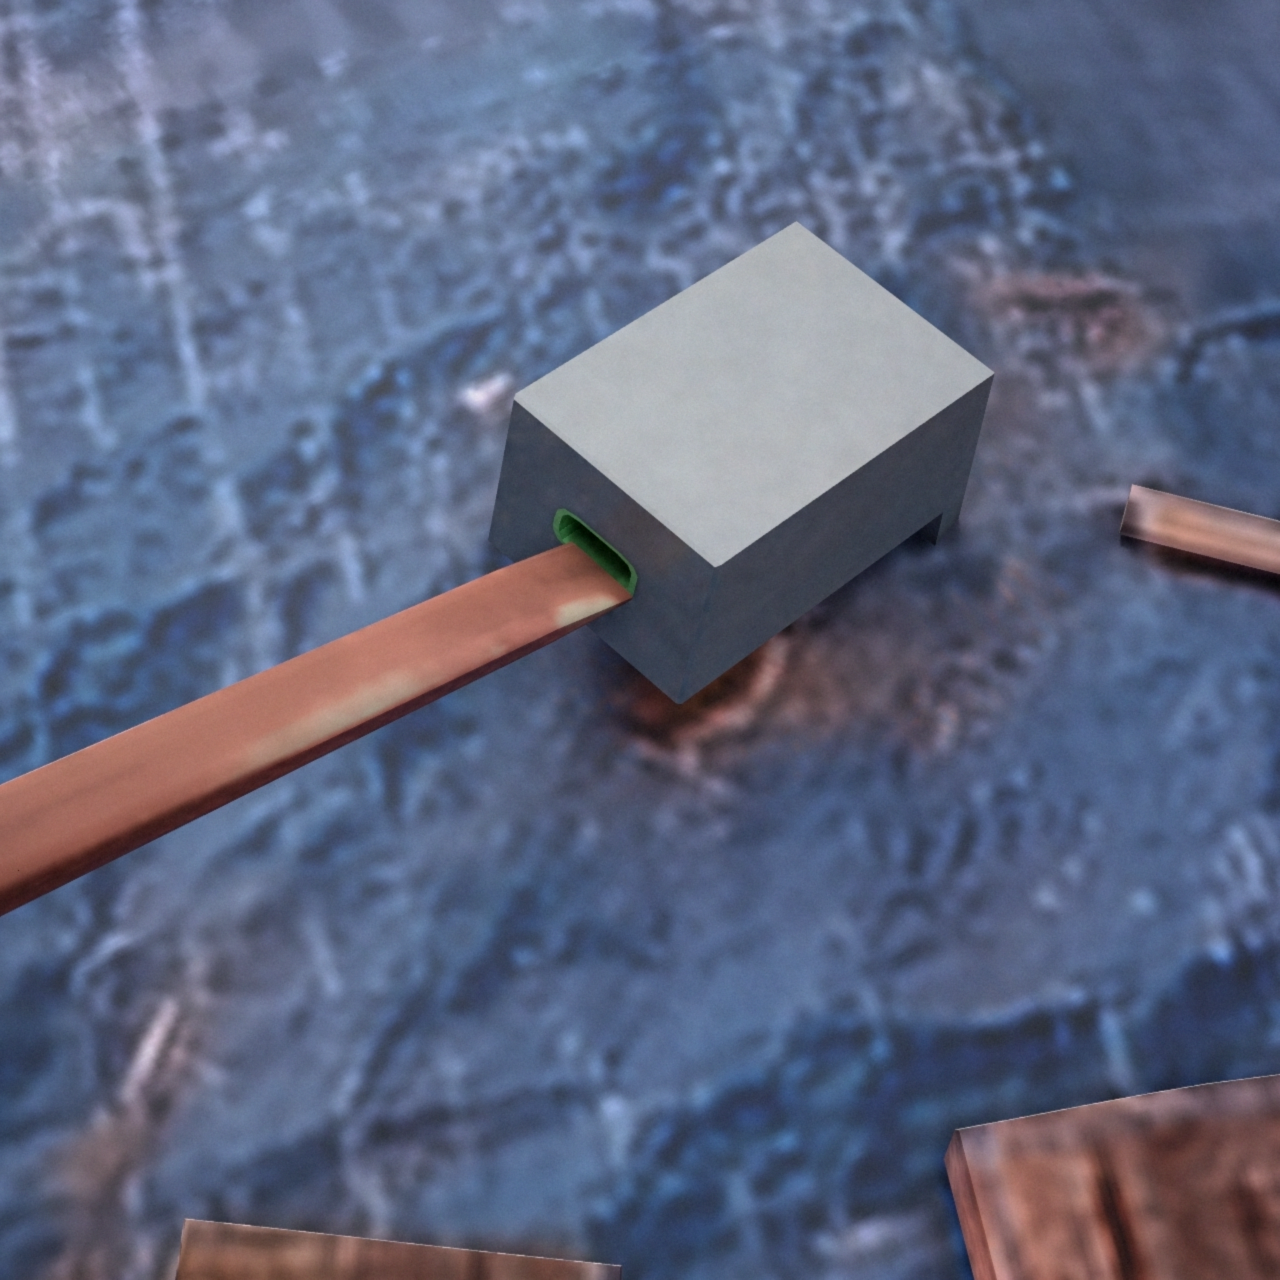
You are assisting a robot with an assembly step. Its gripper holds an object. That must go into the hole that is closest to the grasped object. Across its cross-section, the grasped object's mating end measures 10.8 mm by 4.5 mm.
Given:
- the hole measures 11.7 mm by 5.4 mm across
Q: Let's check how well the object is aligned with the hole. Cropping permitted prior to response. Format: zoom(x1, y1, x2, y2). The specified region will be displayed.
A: zoom(380, 440, 810, 870)
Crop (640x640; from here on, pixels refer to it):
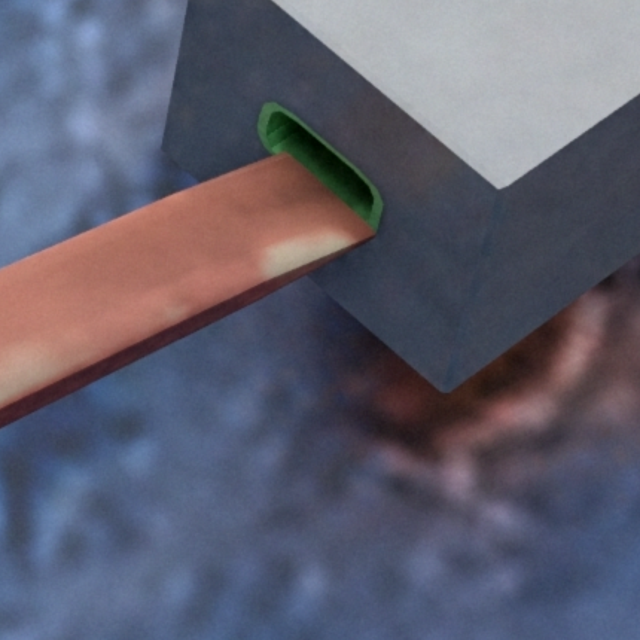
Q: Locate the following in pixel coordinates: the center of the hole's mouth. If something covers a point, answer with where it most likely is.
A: (319, 167)
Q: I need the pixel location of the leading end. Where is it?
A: (329, 194)
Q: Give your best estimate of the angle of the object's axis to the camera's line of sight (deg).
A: 45 degrees
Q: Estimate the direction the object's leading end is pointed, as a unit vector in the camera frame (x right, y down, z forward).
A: [0.63, -0.31, 0.71]
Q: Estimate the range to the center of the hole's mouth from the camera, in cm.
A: 32.7 cm
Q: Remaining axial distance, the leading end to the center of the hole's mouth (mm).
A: 2.4 mm
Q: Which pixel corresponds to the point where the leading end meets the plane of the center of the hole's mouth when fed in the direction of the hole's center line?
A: (350, 180)
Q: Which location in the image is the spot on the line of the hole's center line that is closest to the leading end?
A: (298, 181)
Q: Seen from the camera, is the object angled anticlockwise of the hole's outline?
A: No
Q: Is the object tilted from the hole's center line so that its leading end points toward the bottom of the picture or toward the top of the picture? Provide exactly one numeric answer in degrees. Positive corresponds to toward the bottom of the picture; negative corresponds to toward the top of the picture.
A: +7
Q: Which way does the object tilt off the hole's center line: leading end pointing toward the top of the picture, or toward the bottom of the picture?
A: Down
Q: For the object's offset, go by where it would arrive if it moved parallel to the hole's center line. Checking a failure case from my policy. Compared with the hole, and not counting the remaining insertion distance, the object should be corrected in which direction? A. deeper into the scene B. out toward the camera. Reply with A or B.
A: A
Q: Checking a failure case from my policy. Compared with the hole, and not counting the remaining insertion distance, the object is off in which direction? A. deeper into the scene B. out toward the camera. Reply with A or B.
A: B
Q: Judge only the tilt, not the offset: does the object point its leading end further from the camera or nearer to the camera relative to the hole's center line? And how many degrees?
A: Further, 13 degrees
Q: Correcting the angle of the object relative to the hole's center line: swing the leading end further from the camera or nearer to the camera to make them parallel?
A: Nearer
